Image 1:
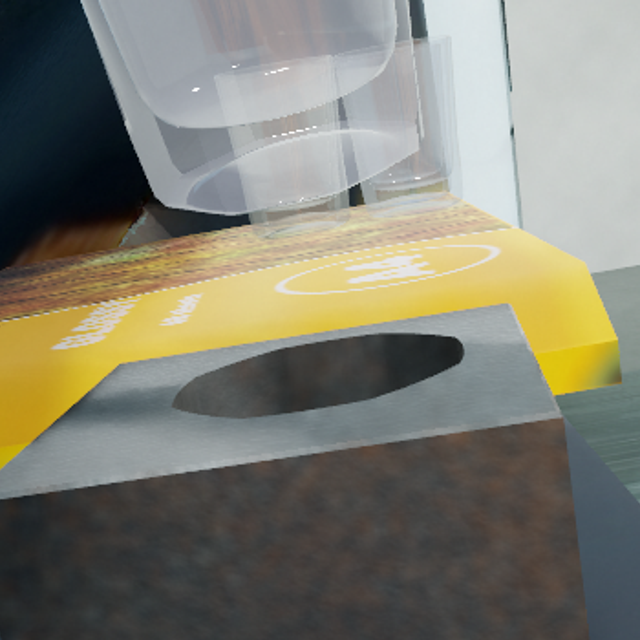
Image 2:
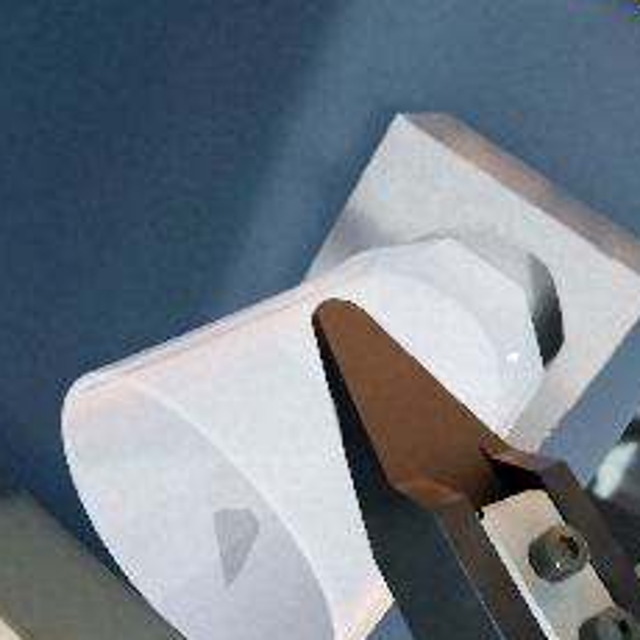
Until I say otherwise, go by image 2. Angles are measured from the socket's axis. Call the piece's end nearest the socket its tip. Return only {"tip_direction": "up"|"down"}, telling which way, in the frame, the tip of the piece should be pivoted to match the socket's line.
{"tip_direction": "down"}
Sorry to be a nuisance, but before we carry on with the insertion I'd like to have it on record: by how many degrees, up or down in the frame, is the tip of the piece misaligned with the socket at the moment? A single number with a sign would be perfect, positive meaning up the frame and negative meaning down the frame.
+10°
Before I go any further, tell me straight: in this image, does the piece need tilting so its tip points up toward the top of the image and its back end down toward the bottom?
No
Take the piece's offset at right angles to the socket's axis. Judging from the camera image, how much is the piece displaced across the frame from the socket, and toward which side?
5 mm toward the right
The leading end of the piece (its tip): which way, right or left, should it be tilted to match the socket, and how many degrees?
Left, 9°
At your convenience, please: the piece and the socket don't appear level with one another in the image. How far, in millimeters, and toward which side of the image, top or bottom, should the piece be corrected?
Toward the bottom, 6 mm
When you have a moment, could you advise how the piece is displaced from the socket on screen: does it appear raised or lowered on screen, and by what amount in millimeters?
Raised, 6 mm
